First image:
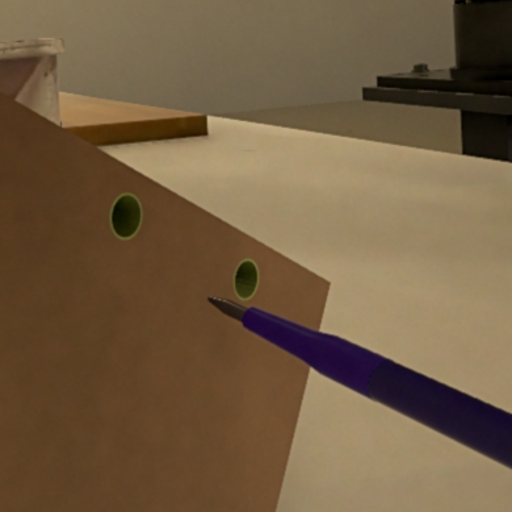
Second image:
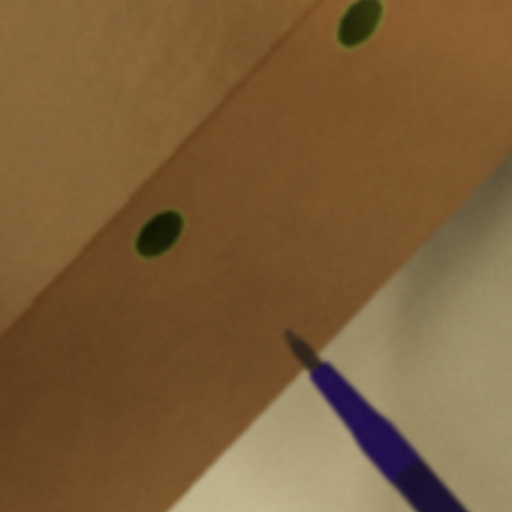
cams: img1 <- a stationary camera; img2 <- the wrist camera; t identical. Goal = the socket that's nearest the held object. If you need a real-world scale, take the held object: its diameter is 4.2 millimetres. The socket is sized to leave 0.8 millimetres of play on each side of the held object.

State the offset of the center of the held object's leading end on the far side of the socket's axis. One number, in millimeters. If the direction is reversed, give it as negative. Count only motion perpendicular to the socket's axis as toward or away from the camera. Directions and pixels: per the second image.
+7.4
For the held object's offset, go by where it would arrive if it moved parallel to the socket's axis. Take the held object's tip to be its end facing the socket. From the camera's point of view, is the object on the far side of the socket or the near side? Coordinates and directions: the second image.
The far side
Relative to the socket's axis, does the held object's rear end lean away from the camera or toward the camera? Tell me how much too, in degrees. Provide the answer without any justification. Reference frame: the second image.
Away, 10°
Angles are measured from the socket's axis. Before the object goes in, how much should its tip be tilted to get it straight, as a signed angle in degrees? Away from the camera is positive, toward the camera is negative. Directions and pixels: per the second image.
+10°
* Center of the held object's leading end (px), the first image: (209, 298)
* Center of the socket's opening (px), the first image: (126, 216)
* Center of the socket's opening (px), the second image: (159, 234)
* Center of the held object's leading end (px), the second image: (284, 330)
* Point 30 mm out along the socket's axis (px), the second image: (353, 429)
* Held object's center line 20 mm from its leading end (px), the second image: (411, 476)
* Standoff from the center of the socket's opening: 13.2 mm
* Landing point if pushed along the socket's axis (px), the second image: (204, 250)
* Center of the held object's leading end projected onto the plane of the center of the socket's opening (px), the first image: (118, 274)
